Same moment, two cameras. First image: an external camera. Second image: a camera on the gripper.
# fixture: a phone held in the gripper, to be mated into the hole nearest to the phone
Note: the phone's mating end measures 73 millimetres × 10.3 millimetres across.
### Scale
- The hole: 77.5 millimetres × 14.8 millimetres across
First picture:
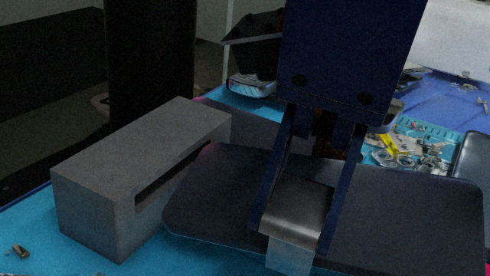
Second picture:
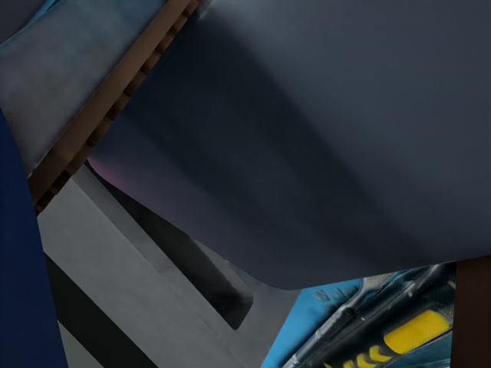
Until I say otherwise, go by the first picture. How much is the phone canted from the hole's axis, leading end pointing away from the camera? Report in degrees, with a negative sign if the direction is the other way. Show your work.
Leading end at [184, 182]
50 mm back along its center line: [260, 196]
If it were straight, that would be at [254, 213]
The difference has a component of 0.1 px farther from the camera
At about 0.52 px/mm, that's 0.1 / 0.52 = 0.2 mm
Its tail end leans asin(0.2 / 50) = 0° that way
Final answer: 0
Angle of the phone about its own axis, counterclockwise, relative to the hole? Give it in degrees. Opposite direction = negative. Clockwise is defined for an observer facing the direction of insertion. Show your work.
Across its leading end, its midline runs from [160, 219] to [205, 150]
Matched to the hole, that would run from [158, 211] to [206, 157]
So it's rolled about 12° counterclockwise
Final answer: 12
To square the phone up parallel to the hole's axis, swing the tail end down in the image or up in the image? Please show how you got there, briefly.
Leading end at [184, 182]
50 mm back along its center line: [260, 196]
If it were straight, that would be at [254, 213]
The difference has a component of 17.7 px up in the image
At about 1.72 px/mm, that's 17.7 / 1.72 = 10.3 mm
Its tail end leans asin(10.3 / 50) = 12° that way, so its leading end points down in the image
Final answer: down
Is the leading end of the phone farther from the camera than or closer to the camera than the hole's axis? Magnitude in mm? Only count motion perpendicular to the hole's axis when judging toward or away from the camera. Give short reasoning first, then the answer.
The first picture: leading end at [184, 182], hole at [176, 173]
The second picture: leading end at [191, 219], hole at [170, 228]
Let g be the gap along the axis, d the offset away from the first picture's camera, and s the offset downward in the first picture
s ≈ 2.7 mm
In the first picture it looks 6.8 mm out along the axis: 0.88 g + 0.48 d = 6.8
In the second picture it looks -0.4 mm across the axis (down is positive): -0.96 d + 0.29 s = -0.4
Solving: g = 7.1 mm, d = 1.2 mm
Final answer: 1.2 mm farther
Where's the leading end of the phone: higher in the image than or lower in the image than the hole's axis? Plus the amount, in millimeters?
2.7 mm lower
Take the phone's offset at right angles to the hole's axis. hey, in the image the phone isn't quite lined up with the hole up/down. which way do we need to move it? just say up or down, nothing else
up
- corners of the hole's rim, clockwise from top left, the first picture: [134, 196], [210, 138], [209, 156], [135, 216]
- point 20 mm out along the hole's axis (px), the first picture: [203, 185]
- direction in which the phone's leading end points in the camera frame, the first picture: [-0.93, -0.13, 0.34]
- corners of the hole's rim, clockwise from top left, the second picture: [66, 144], [100, 116], [256, 297], [235, 332]
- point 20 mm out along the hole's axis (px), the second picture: [210, 214]
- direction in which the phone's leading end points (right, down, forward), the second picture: [-0.48, 0.27, 0.83]
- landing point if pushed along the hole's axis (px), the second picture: [177, 224]
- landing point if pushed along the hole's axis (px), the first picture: [175, 178]
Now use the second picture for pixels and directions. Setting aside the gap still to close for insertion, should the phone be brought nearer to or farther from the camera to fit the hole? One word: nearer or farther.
nearer
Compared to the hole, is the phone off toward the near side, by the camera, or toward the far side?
Toward the far side, 3.0 mm.
